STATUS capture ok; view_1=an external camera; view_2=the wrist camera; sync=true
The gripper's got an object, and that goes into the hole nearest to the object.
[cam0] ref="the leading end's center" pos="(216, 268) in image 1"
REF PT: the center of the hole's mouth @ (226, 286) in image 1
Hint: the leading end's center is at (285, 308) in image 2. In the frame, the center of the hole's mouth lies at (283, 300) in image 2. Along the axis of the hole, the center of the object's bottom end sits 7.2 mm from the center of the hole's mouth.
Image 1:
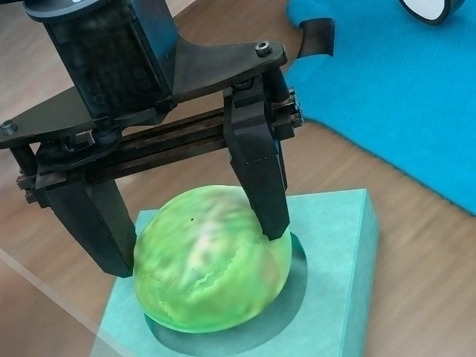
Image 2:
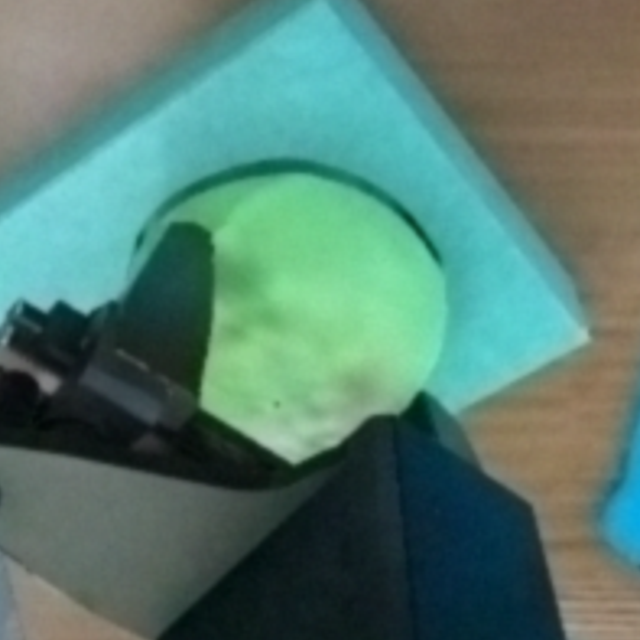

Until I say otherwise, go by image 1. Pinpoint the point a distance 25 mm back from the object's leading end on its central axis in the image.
(192, 223)
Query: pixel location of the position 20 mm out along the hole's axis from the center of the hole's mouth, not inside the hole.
(209, 250)
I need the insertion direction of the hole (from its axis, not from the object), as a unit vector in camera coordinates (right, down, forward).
[0.31, 0.71, 0.63]
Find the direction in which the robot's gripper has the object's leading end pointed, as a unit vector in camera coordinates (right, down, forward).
[0.33, 0.70, 0.63]
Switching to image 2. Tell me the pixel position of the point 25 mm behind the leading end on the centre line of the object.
(275, 394)
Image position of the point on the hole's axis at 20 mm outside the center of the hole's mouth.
(278, 364)
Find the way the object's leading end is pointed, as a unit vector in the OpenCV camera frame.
[-0.02, -0.51, 0.86]
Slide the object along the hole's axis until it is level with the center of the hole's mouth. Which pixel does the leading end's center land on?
(287, 286)
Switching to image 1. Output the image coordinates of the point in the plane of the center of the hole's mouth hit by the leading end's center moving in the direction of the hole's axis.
(222, 281)
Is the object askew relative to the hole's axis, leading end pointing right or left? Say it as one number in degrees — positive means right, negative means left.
1
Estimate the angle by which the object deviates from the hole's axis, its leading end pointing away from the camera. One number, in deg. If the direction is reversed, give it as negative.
0
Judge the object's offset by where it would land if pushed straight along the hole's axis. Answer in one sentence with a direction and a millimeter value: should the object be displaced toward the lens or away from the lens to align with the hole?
It should be displaced 3.6 mm toward the lens.
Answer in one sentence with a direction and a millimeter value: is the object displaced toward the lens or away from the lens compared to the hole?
It is displaced 3.6 mm away from the lens.
